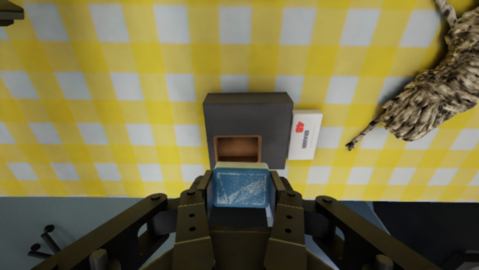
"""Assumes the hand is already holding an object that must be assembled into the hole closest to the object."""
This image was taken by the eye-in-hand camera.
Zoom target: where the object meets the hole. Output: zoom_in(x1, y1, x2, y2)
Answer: zoom_in(190, 110, 290, 210)
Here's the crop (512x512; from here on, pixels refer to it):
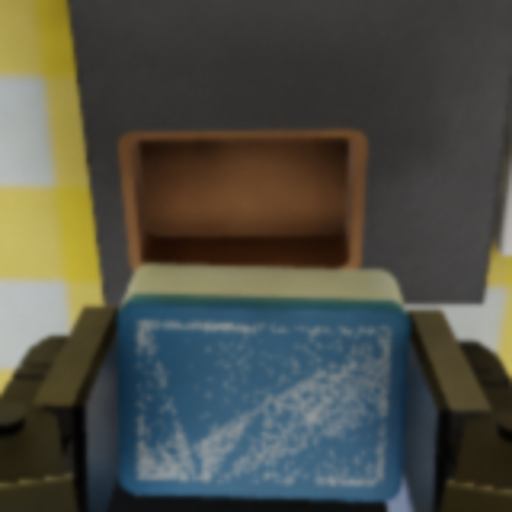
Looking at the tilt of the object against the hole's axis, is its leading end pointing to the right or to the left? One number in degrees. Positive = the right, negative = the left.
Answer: 1
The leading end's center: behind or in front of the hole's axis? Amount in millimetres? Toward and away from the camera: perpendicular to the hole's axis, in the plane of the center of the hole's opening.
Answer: 1.8 mm behind
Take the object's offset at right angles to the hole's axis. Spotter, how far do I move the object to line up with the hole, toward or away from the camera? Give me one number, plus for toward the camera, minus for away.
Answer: +1.8 mm
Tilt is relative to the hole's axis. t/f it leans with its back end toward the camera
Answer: true
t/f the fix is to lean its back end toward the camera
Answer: false
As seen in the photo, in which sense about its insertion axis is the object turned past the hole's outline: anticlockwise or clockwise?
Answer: clockwise
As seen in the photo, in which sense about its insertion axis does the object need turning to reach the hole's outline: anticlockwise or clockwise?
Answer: anticlockwise
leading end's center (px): [262, 350]
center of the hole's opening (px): [244, 206]
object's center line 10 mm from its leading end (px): [262, 377]
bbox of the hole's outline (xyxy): [129, 137, 355, 269]
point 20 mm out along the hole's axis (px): [242, 269]
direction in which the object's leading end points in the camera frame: [0.02, -0.20, 0.98]
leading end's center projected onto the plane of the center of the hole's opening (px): [261, 213]
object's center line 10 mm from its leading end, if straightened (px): [262, 395]
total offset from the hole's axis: 4.0 mm
